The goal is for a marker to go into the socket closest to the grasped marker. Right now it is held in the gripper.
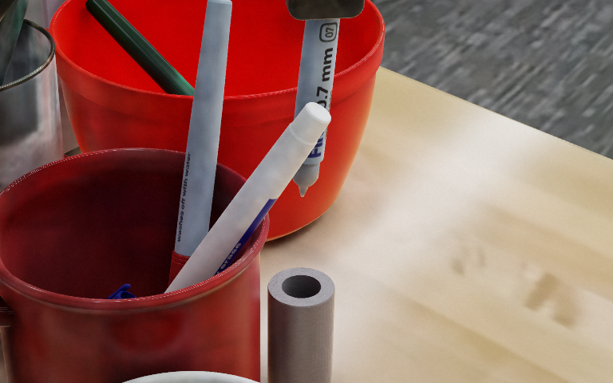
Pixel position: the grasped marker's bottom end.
(302, 196)

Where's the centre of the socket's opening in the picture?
(301, 286)

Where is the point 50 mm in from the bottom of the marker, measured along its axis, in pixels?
(318, 54)

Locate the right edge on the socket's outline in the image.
(321, 286)

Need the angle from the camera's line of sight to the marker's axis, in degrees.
58 degrees

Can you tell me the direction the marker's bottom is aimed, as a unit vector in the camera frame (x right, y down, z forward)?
[-0.10, 0.84, 0.53]

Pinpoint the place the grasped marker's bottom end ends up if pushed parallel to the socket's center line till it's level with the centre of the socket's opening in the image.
(300, 286)

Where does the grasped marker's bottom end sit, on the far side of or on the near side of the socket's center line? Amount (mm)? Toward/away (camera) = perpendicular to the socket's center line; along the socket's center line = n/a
Far side, 0.1 mm

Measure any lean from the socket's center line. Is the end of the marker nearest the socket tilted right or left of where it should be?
left
